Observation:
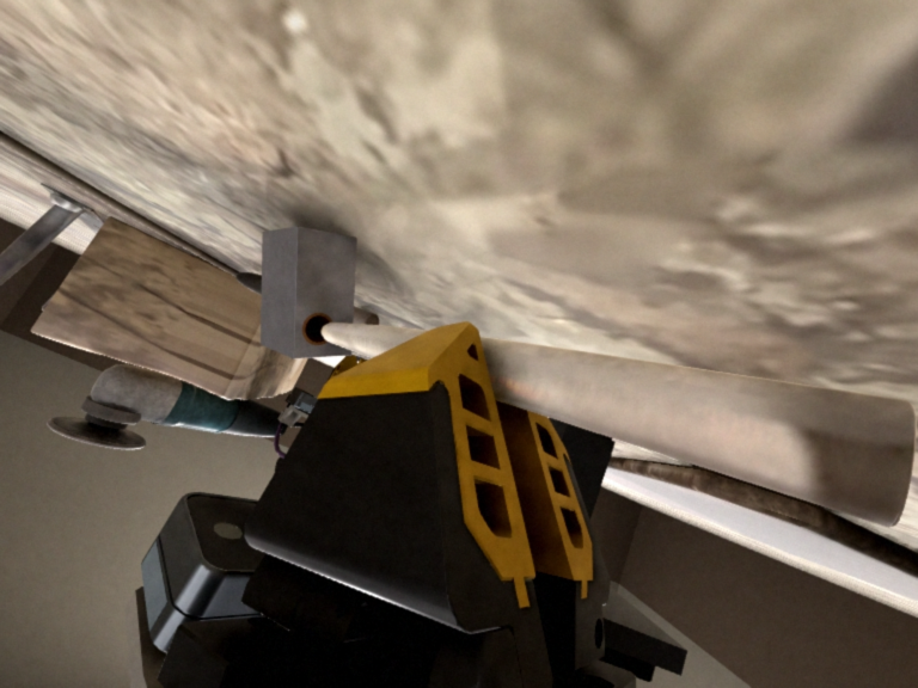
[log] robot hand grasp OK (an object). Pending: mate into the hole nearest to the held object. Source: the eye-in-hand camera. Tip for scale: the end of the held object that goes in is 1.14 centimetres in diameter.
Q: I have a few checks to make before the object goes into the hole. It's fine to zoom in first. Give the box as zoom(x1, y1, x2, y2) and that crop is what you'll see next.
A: zoom(260, 270, 380, 390)
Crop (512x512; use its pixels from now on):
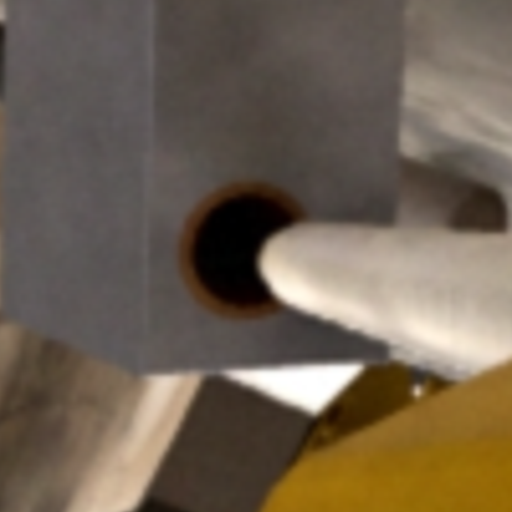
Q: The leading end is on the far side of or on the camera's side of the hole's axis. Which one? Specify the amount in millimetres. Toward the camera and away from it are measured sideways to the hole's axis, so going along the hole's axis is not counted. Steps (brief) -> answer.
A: Leading end at (284, 259), hole at (248, 251)
Gap along the axis ≈ 0.1 mm
Pushed straight in, it lands at (284, 259)
Its miss has a component of 36.7 px away from the camera
Scale that way ≈ 8.93 px/mm
Offset = 36.7 / 8.93 = 4.1 mm
Answer: 4.1 mm to the far side
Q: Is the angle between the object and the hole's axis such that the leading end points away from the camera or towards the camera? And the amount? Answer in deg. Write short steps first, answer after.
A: If it were straight, the object would be seen about 27° from end-on
It's seen about 28° from end-on
Its back end leans 28 - 27 = 1° away from the camera, so its leading end points towards the camera
Answer: 1 degree towards
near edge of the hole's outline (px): (193, 236)
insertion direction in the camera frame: [-0.70, -0.15, 0.70]
